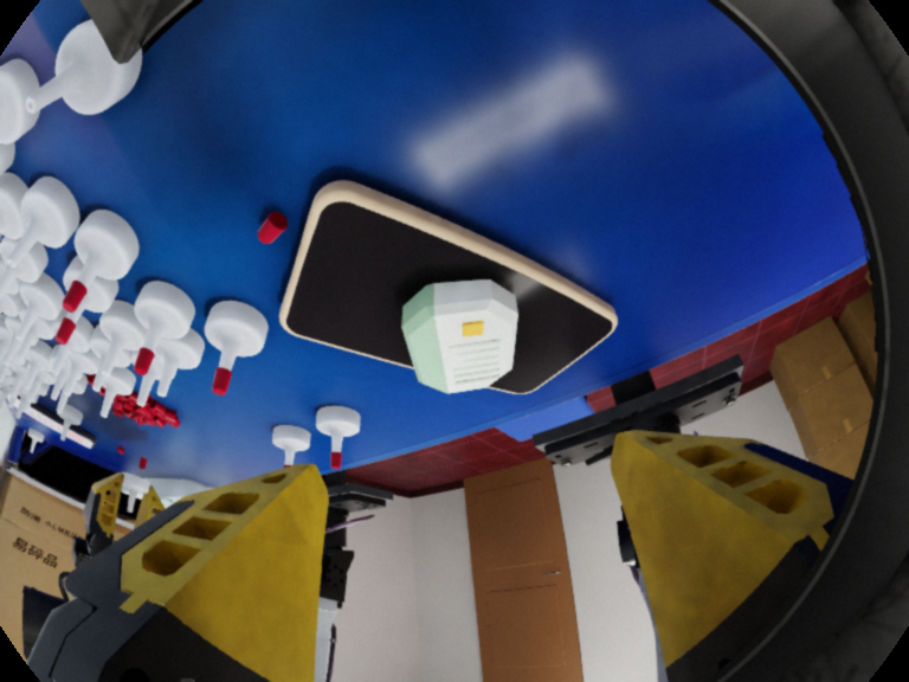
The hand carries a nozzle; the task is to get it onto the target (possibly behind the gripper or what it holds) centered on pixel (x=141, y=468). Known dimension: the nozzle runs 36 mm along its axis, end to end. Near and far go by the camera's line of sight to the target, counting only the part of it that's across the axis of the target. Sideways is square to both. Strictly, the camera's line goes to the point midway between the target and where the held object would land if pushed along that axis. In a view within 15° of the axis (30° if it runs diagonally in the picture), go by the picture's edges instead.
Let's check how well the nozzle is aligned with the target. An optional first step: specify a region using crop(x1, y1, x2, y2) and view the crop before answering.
crop(70, 410, 190, 530)
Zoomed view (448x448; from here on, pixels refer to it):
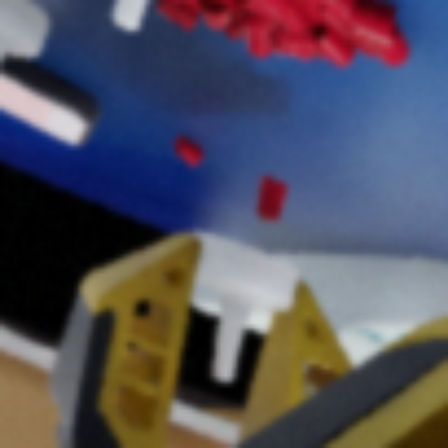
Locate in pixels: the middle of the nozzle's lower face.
(245, 252)
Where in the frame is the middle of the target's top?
(266, 218)
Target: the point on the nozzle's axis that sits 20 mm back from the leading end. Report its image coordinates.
(232, 323)
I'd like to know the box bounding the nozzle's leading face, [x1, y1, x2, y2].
[193, 231, 298, 272]
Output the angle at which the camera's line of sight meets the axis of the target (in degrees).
80
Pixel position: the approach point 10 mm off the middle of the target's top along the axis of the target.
(260, 253)
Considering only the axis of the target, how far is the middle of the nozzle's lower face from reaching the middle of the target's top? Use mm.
10.7 mm
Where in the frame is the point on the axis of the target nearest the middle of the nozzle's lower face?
(259, 256)
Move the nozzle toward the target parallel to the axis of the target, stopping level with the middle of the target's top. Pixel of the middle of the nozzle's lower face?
(253, 214)
